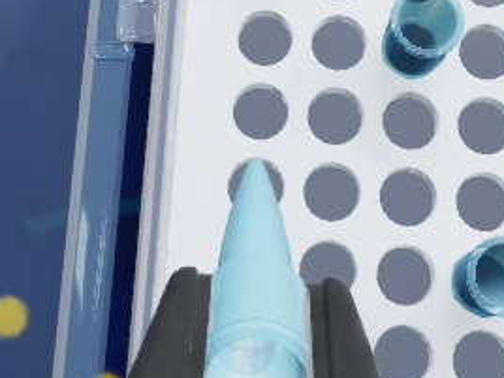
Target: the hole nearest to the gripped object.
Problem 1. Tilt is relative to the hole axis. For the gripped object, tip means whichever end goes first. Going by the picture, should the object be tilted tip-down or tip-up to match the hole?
tip-down
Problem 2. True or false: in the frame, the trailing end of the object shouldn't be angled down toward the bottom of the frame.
True
